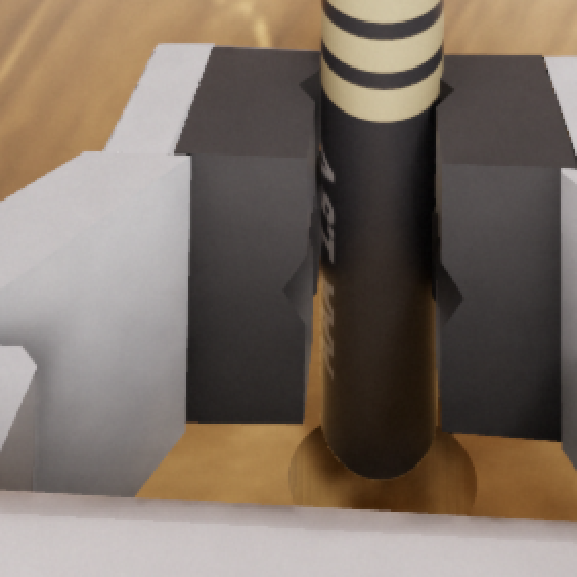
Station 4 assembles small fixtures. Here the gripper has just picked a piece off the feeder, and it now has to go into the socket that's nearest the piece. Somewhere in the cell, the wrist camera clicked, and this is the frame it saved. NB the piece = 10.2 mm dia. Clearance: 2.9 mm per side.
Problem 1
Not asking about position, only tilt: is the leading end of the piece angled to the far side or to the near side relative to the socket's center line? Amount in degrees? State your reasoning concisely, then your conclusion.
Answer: If it were straight, the piece would be seen about 61° from end-on
It's seen about 39° from end-on
Its tail end leans 61 - 39 = 22° to the near side, so its leading end points to the far side
Answer: Far side, 22°
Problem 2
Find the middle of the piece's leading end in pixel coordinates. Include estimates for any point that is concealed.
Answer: (378, 414)
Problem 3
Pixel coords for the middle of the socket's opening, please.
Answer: (382, 473)
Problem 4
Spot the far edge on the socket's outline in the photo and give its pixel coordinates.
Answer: (382, 409)
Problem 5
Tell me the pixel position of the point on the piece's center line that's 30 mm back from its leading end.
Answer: (381, 93)
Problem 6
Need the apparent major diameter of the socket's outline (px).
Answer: 189 px
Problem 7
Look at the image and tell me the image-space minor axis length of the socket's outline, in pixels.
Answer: 142 px
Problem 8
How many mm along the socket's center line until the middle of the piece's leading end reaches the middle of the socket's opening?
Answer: 3.9 mm
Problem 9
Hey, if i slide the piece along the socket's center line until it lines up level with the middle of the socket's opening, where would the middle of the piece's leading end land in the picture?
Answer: (378, 471)
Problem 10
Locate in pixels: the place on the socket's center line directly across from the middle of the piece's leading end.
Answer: (382, 416)
